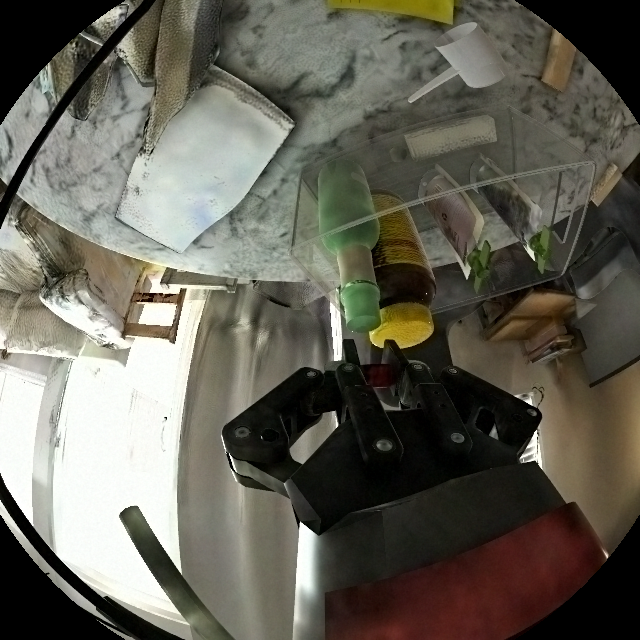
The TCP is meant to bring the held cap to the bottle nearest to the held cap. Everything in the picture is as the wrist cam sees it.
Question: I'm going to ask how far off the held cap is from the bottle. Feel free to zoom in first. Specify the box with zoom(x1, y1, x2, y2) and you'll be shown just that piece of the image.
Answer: zoom(320, 280, 450, 410)
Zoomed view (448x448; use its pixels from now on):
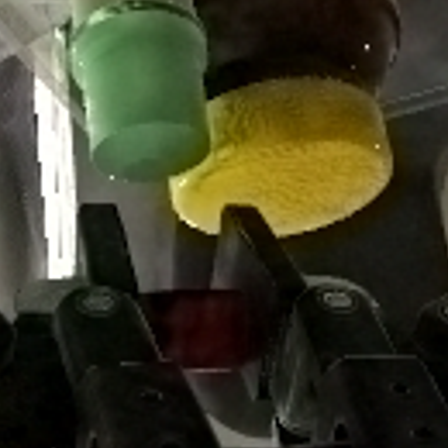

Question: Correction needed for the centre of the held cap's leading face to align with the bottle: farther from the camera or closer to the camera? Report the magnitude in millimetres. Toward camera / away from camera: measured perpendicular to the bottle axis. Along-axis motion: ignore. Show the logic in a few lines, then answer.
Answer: Leading end at (178, 296), bottle at (151, 153)
Gap along the axis ≈ 23.5 mm
Pushed straight on, it lands at (165, 178)
Its miss has a component of 25.9 px farther from the camera
Scale that way ≈ 2.58 px/mm
Offset = 25.9 / 2.58 = 10.0 mm
So: 10.0 mm closer

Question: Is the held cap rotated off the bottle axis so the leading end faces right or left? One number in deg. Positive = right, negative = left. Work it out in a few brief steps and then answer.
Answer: Leading end at (178, 296)
10 mm back along its center line: (180, 353)
If it were straight, that would be at (184, 350)
The difference has a component of 4.2 px left
At about 5.77 px/mm, that's 4.2 / 5.77 = 0.7 mm
Its rear end leans asin(0.7 / 10) = 4° that way, so its leading end points right
So: 4

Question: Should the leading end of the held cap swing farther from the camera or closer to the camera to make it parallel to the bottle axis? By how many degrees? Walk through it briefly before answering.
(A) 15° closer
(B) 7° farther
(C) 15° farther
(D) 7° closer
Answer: If it were straight, the held cap would be seen about 70° from end-on
It's seen about 85° from end-on
Its rear end leans 85 - 70 = 15° farther from the camera, so its leading end points closer to the camera
So: C
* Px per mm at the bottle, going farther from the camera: 2.7
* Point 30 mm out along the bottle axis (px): (169, 314)
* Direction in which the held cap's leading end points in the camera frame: [0.00, -0.96, 0.27]
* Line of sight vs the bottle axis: 61°
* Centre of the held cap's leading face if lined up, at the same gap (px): (165, 277)
